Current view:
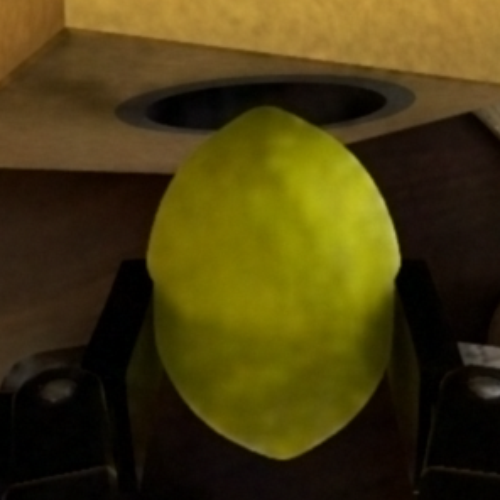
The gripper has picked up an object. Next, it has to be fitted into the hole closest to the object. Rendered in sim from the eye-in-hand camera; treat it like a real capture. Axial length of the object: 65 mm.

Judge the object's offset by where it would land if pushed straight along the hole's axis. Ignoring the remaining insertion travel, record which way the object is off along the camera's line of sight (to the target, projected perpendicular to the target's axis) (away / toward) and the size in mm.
Toward, 15 mm
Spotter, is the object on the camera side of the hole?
Yes
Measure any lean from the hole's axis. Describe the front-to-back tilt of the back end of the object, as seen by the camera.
Leaning away from the camera
